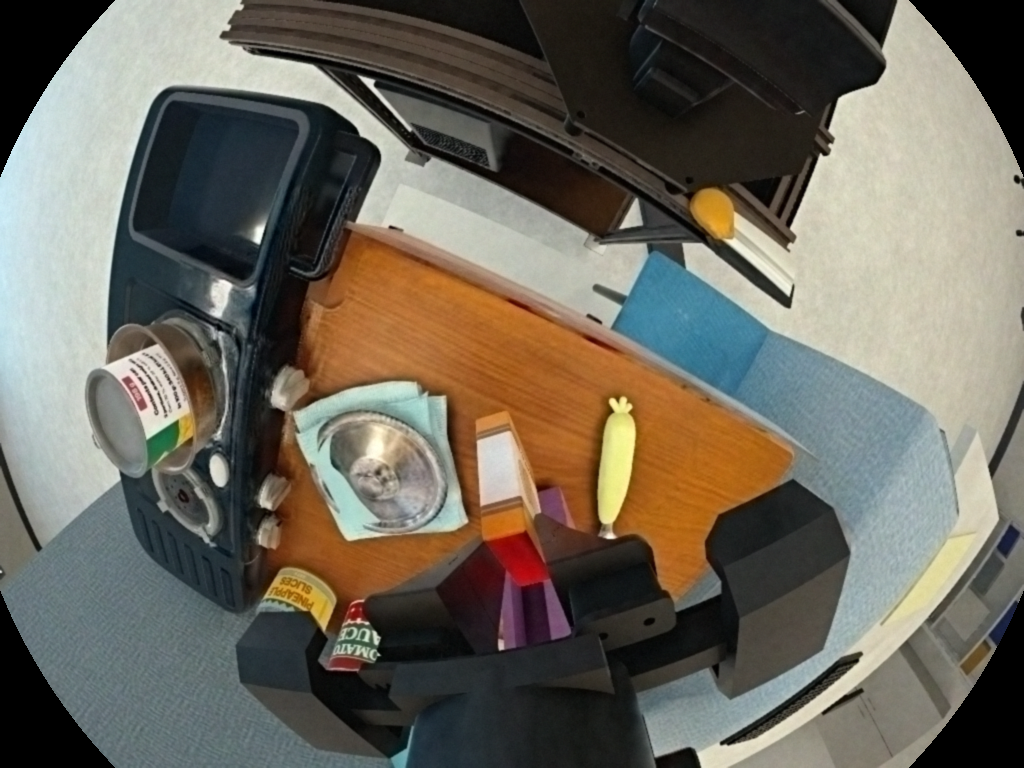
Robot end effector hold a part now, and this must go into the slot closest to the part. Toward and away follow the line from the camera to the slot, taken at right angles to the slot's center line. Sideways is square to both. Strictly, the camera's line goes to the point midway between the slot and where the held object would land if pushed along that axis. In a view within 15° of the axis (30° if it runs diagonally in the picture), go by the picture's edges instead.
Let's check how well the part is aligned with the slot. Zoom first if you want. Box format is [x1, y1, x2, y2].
[370, 378, 760, 768]
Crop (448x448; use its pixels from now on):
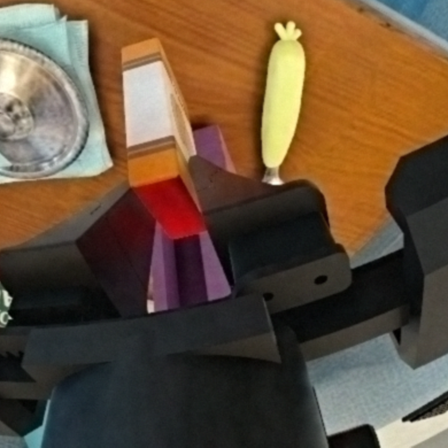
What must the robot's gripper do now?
Tilt the part's rear end 4.3° to the far side, pivoting on its leading end. Move the part 20.1 mm left and 20.6 mm to the near side. Then slide it straight in.
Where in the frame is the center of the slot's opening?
(181, 251)
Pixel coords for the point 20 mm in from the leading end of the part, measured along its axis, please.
(167, 142)
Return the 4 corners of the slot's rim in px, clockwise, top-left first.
(158, 195), (192, 186), (210, 317), (168, 324)
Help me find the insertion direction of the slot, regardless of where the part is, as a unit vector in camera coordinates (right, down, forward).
[0.32, 0.80, 0.51]
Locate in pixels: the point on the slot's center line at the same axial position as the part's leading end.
(159, 220)
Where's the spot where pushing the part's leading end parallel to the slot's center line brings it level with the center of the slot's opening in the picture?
(198, 201)
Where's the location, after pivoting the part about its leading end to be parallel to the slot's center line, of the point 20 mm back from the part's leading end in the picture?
(166, 140)
